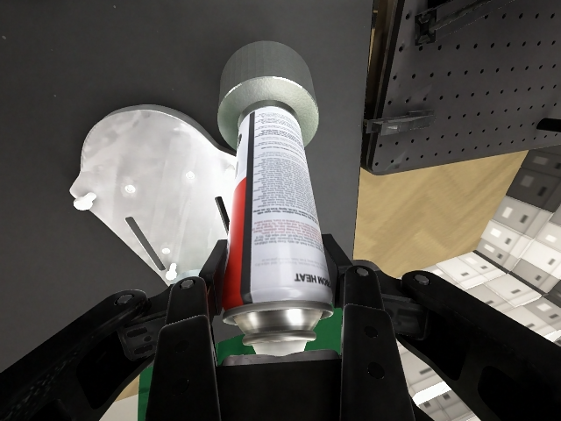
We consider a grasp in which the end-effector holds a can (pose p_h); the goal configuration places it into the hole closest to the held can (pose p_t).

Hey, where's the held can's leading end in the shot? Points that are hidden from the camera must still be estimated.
[269, 134]
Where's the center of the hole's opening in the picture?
[269, 127]
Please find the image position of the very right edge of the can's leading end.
[299, 133]
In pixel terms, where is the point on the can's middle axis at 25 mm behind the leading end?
[270, 153]
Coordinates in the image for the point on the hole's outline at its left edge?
[238, 129]
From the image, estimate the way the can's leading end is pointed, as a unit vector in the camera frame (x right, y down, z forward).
[-0.06, -0.82, 0.58]
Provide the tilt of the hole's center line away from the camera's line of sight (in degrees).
42
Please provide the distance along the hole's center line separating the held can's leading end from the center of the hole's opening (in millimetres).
8
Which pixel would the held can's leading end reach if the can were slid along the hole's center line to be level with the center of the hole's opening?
[269, 128]
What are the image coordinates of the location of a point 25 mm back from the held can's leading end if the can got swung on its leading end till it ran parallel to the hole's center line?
[271, 157]
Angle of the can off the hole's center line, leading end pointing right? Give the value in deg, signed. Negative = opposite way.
0
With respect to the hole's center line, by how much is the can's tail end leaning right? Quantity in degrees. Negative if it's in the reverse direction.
0
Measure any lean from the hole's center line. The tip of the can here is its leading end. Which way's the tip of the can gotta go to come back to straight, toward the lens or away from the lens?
Toward
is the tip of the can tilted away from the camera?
yes
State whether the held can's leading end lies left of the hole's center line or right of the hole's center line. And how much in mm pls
0 mm
